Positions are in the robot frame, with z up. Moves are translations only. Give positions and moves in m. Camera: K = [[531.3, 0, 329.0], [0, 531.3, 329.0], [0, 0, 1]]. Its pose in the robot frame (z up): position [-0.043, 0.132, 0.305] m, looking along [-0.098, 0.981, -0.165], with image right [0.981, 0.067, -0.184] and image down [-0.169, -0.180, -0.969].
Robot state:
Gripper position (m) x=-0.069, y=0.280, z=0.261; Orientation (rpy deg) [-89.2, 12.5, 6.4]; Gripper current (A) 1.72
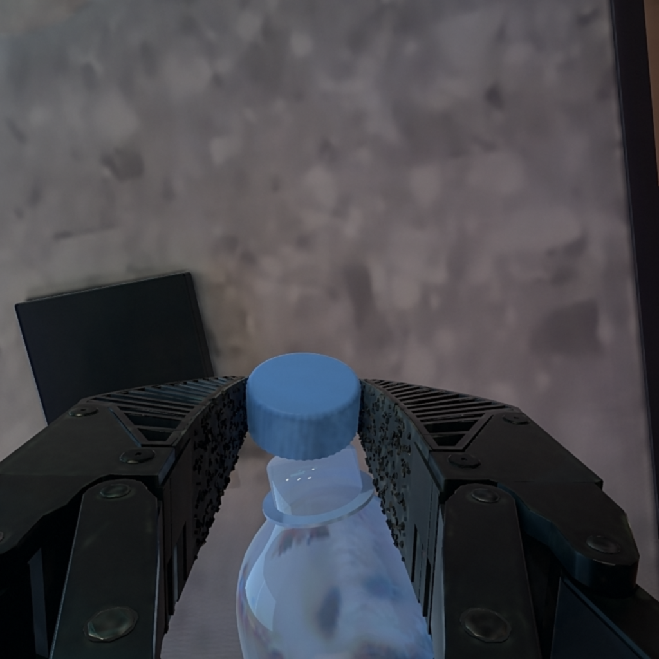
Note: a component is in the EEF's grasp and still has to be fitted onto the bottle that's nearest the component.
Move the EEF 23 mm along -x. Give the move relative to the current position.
x=-0.023, y=0.000, z=0.000

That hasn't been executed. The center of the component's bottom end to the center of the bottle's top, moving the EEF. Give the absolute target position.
x=-0.069, y=0.280, z=0.250
